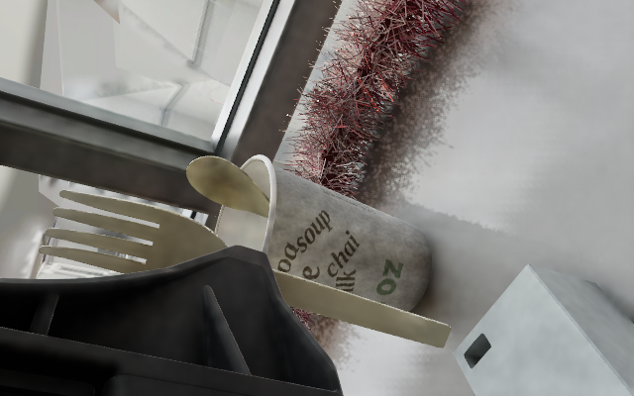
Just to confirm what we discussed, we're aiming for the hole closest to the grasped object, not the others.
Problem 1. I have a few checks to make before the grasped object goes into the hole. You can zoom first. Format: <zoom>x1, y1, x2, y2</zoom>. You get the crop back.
<zoom>350, 256, 490, 396</zoom>
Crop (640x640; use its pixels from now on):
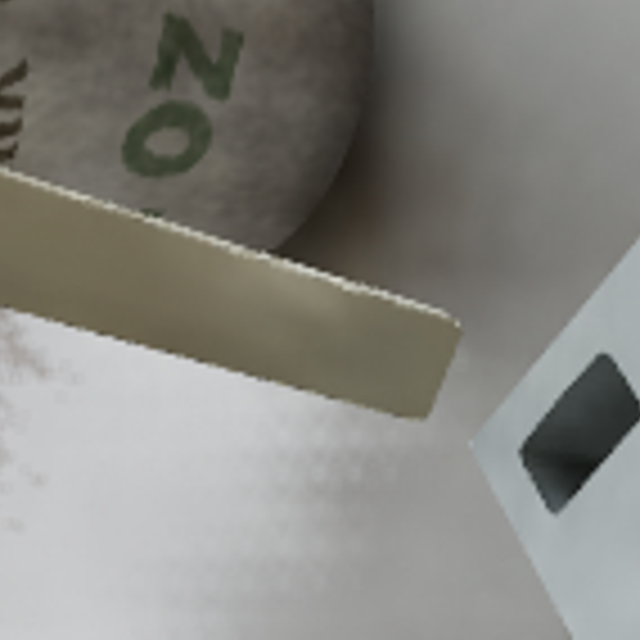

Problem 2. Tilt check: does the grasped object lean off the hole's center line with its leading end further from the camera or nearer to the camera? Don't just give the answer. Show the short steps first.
If it were straight, the grasped object would be seen about 48° from end-on
It's seen about 51° from end-on
Its rear end leans 51 - 48 = 3° further from the camera, so its leading end points nearer to the camera
Answer: Nearer

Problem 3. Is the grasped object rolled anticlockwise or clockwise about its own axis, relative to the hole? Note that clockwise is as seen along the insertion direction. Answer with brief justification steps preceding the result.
Across its leading end, its midline runs from [415, 418] to [456, 317]
Matched to the hole, that would run from [405, 403] to [467, 330]
So it's rolled about 25° anticlockwise
Answer: Anticlockwise

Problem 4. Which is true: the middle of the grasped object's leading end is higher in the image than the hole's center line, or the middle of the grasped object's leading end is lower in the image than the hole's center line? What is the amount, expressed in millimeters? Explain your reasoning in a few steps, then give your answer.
Leading end at [435, 367], hole at [578, 432]
Gap along the axis ≈ 16.6 mm
Pushed straight in, it lands at [575, 392]
Its miss has a component of 38.4 px toward the top of the picture
Scale that way ≈ 11.42 px/mm
Offset = 38.4 / 11.42 = 3.4 mm
Answer: 3.4 mm higher

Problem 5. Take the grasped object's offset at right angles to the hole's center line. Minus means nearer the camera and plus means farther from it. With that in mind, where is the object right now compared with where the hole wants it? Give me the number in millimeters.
+0.9 mm

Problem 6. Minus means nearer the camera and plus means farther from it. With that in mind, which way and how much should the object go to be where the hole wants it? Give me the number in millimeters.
-0.9 mm

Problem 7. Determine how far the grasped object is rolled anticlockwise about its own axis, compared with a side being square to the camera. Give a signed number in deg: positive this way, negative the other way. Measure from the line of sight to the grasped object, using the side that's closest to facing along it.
-13

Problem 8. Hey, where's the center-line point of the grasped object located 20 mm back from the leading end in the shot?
[251, 312]

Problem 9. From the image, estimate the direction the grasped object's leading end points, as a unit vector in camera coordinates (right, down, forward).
[0.87, 0.33, 0.36]

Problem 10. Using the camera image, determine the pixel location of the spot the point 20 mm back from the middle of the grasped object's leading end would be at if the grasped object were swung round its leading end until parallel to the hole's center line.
[254, 335]
